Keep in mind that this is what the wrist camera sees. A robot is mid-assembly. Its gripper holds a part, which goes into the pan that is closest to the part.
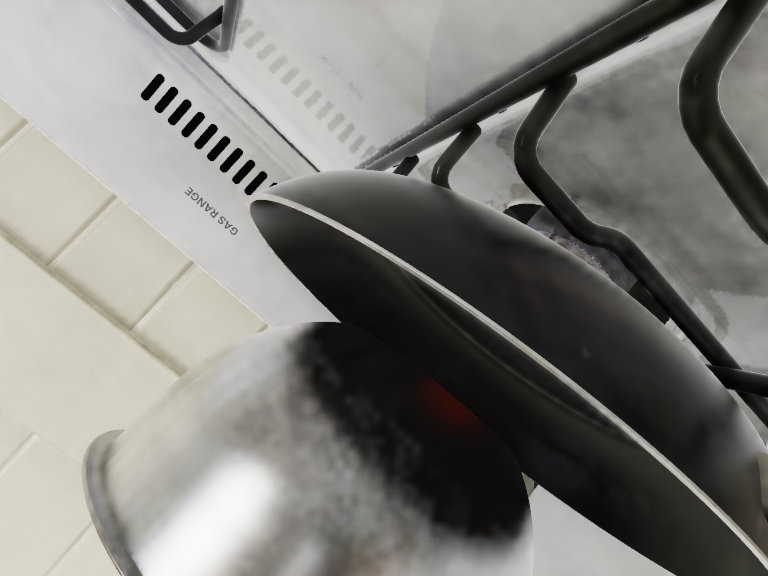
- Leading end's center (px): [430, 390]
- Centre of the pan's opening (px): [469, 400]
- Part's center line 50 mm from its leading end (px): [367, 469]
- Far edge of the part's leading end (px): [427, 397]
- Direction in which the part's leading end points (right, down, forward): [0.63, -0.75, 0.17]
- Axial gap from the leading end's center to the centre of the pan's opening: 5.3 mm
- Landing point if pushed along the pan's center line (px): [436, 382]
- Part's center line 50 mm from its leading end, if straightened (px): [367, 470]
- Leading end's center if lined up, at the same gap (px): [462, 409]

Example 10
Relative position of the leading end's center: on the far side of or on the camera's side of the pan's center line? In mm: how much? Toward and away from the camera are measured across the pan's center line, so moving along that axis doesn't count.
Can't tell exactly from this view: somewhere between 20.0 mm to the far side and 35.0 mm to the far side. I'd look again from closer, or from another side.

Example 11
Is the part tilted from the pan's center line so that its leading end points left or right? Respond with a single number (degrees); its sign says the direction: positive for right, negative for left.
0

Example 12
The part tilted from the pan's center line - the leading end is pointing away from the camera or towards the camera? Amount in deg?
Towards, 1 degree
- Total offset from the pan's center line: 30.9 mm
